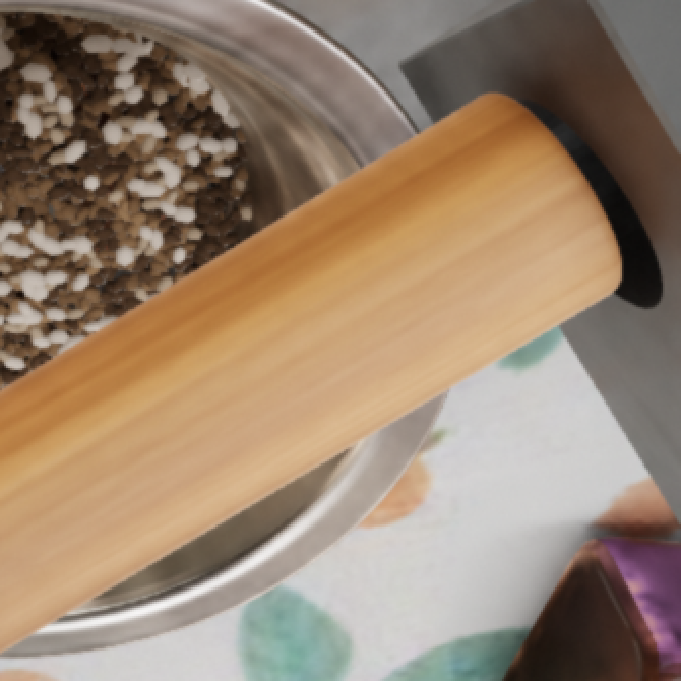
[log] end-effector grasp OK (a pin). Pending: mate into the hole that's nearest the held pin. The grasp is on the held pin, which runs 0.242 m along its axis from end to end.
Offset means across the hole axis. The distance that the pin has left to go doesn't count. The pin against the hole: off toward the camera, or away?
toward the camera

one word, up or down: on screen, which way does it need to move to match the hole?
down

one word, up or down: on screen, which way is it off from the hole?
up
